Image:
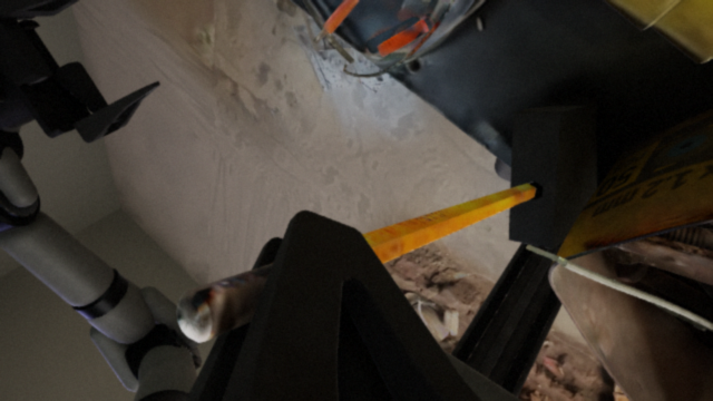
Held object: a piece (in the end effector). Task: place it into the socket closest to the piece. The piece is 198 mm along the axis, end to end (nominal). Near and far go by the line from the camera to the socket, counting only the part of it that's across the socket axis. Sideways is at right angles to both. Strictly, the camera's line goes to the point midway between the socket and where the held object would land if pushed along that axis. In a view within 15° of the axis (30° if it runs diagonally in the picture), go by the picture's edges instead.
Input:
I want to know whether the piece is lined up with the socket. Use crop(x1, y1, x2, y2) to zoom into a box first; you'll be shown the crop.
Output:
crop(470, 130, 590, 250)
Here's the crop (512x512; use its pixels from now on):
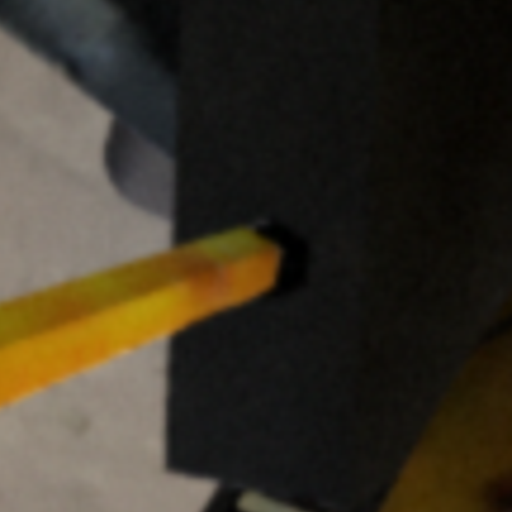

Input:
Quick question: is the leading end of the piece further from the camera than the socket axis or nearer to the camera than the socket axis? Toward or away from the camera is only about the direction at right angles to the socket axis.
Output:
nearer

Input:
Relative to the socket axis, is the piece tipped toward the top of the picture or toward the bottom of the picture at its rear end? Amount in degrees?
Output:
1° up

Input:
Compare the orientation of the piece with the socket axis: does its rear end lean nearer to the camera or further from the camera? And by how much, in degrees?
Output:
12° nearer

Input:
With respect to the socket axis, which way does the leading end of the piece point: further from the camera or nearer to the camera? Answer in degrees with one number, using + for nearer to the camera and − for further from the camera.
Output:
-12

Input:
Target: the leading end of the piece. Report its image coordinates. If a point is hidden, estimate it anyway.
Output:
(276, 250)

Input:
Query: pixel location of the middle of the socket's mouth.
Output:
(270, 259)

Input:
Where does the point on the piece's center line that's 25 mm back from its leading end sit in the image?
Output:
(222, 271)

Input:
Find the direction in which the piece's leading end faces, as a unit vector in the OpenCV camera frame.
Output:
[0.56, -0.11, 0.82]

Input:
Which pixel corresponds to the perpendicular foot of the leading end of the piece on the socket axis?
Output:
(237, 275)

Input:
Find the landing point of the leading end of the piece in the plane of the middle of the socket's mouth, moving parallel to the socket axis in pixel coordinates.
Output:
(309, 235)

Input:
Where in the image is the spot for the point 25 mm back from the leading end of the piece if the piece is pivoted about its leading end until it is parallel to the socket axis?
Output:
(181, 296)
